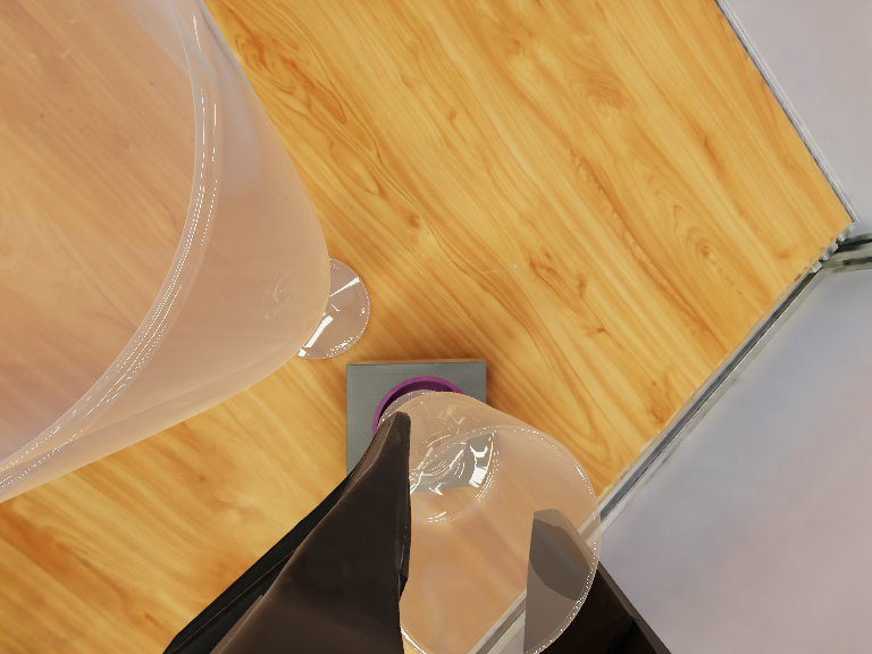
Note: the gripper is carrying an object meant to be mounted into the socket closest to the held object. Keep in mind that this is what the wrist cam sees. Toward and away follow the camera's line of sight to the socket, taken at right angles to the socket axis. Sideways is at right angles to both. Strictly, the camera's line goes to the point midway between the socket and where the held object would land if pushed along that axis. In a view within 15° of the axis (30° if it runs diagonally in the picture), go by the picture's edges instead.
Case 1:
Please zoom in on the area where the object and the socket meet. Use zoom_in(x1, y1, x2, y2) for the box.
zoom_in(230, 260, 590, 620)
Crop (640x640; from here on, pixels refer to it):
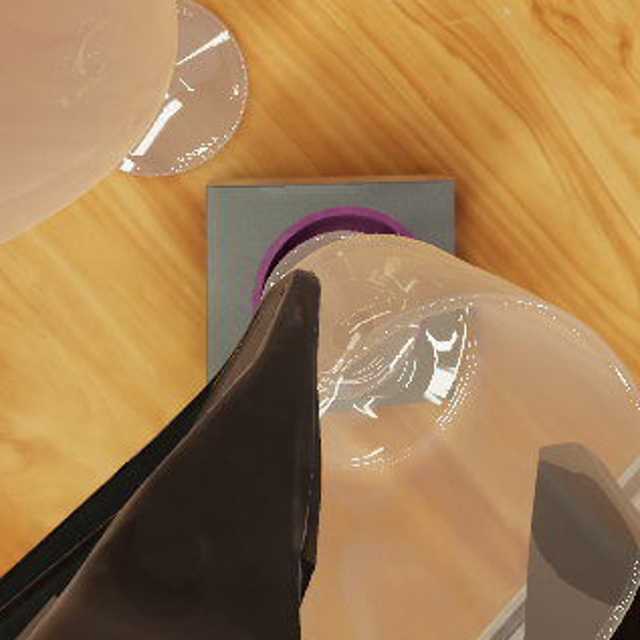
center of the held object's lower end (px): [340, 312]
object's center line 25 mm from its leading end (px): [356, 334]
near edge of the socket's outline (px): [309, 224]
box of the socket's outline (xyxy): [260, 214, 425, 380]
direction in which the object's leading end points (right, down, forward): [-0.23, 0.05, 0.97]
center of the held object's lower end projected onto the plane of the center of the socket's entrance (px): [335, 302]
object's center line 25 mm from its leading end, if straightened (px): [352, 339]
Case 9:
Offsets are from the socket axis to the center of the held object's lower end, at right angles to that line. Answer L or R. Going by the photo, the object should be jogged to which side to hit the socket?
R
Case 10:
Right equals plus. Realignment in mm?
3.7 mm
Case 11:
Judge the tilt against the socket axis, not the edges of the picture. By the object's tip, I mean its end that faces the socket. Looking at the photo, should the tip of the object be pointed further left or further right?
It should be pointed further right.
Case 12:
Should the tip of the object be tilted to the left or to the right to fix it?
The tip should be tilted to the right.
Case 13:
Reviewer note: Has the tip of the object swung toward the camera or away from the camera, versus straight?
The tip has swung 2° away from the camera.
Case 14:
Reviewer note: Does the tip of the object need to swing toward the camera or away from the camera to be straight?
The tip needs to swing 2° toward the camera.
